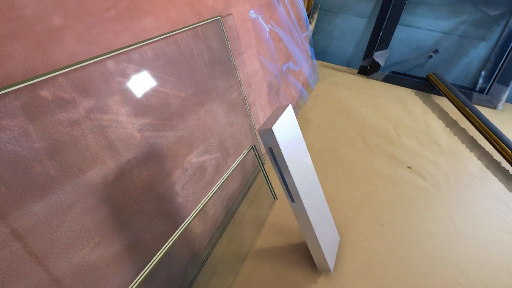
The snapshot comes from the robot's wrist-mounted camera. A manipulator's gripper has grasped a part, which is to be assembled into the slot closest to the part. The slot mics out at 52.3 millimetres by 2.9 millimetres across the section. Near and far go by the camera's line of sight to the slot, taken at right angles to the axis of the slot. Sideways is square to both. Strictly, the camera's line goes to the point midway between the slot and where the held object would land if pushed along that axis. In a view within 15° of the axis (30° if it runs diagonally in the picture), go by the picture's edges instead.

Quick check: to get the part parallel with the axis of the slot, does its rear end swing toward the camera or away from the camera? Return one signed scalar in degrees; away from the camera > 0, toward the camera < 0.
+1

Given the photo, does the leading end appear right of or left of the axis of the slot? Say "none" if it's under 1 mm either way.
left
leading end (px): [265, 172]
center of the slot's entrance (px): [282, 176]
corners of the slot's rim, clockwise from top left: [267, 147], [271, 146], [295, 202], [291, 202]
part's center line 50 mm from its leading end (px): [234, 221]
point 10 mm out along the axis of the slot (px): [277, 184]
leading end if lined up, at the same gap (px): [280, 179]
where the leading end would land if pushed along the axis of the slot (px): [267, 169]
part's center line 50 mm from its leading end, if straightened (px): [234, 222]
